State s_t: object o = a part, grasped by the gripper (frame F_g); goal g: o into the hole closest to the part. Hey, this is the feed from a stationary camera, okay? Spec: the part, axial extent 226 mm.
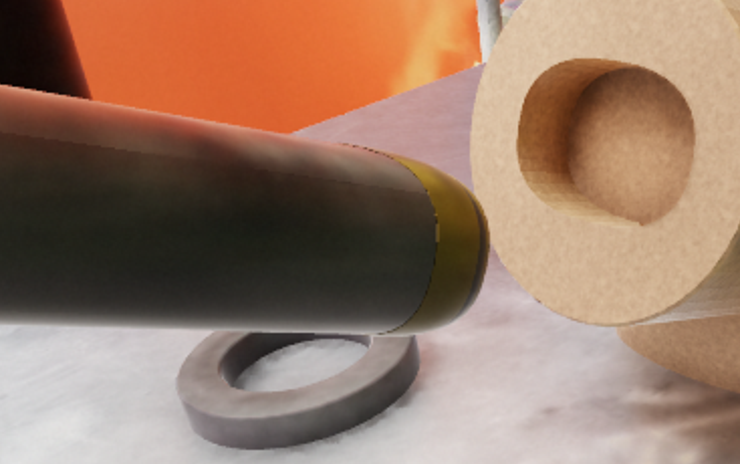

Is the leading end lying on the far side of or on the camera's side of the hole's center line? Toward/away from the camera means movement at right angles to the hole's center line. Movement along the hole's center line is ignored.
Far side
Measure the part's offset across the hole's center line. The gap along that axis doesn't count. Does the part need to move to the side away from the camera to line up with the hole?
No
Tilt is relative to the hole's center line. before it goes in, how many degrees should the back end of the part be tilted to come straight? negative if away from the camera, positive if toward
-1.5°
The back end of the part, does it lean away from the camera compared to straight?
No
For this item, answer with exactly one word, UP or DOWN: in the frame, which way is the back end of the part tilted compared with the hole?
UP
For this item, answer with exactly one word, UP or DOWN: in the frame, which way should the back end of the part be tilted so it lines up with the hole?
DOWN
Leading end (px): (413, 244)
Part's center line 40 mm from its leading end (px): (110, 212)
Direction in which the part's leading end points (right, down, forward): [0.58, 0.04, 0.81]
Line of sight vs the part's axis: 45.8°
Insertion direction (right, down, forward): [0.61, -0.05, 0.79]
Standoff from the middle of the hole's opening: 31.0 mm
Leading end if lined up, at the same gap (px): (441, 126)
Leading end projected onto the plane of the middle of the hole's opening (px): (573, 241)
